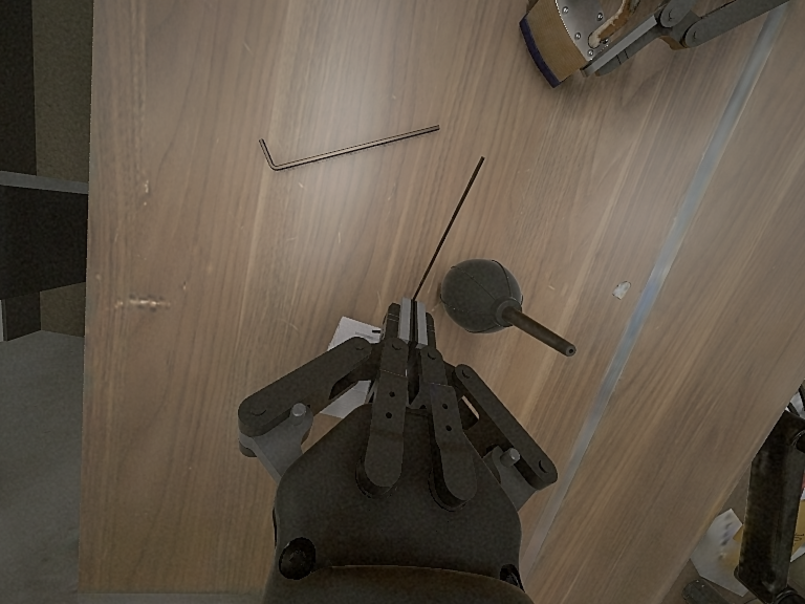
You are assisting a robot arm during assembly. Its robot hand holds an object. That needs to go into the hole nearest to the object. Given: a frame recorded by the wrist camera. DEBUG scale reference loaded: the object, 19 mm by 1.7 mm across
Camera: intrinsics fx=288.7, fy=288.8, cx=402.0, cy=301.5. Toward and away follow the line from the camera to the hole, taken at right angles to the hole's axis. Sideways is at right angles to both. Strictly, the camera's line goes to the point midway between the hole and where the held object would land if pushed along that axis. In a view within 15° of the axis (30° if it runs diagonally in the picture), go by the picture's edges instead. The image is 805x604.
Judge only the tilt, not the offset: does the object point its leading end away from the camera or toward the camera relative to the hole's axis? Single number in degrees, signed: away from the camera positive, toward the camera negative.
-4
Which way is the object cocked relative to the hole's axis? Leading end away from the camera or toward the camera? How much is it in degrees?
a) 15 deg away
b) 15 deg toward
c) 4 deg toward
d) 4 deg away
c
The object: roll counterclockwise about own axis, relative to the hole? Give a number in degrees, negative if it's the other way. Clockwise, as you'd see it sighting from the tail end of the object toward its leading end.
16
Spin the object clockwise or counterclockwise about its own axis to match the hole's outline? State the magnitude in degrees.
16 deg clockwise
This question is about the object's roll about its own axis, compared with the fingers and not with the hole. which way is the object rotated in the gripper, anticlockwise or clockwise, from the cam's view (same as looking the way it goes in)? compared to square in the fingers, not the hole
anticlockwise
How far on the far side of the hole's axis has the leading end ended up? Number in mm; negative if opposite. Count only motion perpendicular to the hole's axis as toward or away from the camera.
-0.2
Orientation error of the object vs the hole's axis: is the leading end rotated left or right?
right
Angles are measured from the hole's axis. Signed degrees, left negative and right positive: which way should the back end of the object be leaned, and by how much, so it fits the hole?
+6°
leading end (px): [384, 333]
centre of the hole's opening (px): [368, 337]
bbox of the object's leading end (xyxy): [371, 331, 397, 335]
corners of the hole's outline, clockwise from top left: [355, 331], [382, 339], [381, 342], [354, 334]
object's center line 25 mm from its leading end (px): [396, 307]
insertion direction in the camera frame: [-0.39, 0.62, 0.68]
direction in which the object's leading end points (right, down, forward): [-0.33, 0.71, 0.62]
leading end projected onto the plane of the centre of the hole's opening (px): [378, 343]
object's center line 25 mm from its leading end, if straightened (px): [398, 310]
